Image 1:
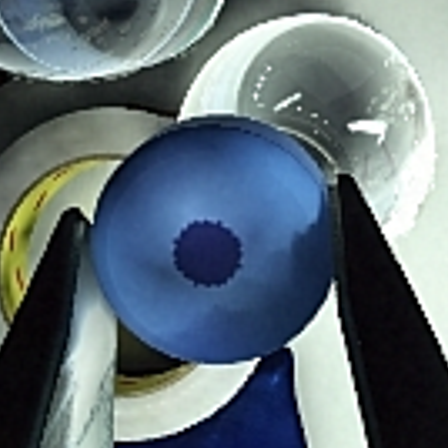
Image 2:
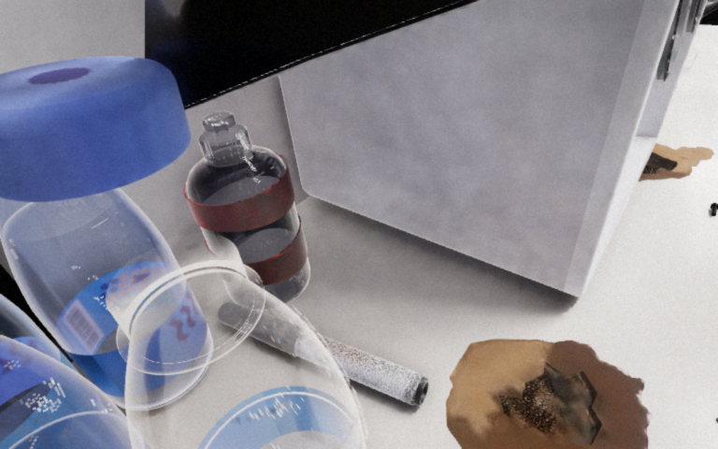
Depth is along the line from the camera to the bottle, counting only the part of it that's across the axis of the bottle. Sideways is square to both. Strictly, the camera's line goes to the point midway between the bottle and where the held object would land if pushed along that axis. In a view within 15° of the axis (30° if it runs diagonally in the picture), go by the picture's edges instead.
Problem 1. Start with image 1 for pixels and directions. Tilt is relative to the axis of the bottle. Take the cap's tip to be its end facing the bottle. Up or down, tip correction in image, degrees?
Down 2°
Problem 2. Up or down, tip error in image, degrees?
Up 2°
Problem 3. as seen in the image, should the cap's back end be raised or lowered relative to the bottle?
it should be raised.
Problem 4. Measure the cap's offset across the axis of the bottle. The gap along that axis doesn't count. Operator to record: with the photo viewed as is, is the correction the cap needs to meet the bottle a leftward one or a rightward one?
Rightward
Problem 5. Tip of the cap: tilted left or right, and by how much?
Left by 4°
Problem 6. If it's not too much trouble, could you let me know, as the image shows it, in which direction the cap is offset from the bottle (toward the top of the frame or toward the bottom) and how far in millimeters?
Toward the top of the frame, 3.2 mm
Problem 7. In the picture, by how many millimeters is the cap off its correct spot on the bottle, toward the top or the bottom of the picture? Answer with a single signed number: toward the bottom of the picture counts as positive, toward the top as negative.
-3.2 mm
